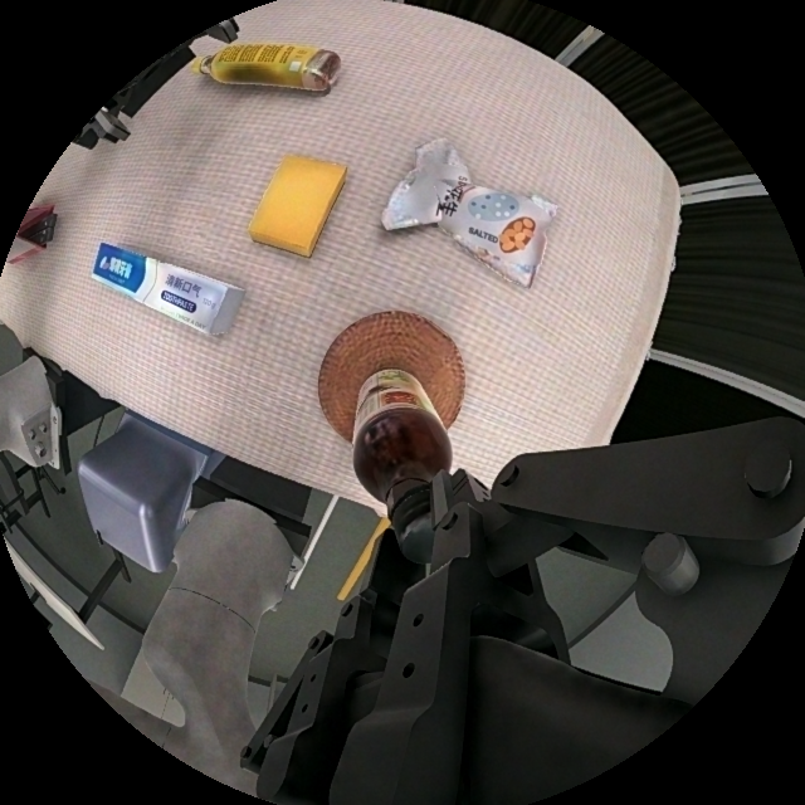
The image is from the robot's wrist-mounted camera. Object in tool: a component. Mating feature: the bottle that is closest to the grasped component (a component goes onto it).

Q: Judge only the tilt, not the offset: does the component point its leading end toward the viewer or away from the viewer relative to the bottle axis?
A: toward

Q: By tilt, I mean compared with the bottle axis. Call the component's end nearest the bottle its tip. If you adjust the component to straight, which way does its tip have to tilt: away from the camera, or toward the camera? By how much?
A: Away from the camera, 4 degrees

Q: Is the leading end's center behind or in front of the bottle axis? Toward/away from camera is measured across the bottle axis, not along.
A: in front

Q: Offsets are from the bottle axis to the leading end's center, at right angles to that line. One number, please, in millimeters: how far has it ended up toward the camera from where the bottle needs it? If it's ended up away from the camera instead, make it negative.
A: +6.6 mm

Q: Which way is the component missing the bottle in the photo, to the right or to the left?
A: It's missing it to the right.

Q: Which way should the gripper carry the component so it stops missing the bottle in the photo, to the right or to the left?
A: It should carry it to the left.

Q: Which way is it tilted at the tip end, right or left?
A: left

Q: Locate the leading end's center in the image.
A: (424, 511)

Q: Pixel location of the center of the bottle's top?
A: (414, 515)

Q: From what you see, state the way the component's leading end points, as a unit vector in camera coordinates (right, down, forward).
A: [-0.23, -0.35, 0.91]

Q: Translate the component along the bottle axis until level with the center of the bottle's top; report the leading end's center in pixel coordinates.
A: (422, 501)
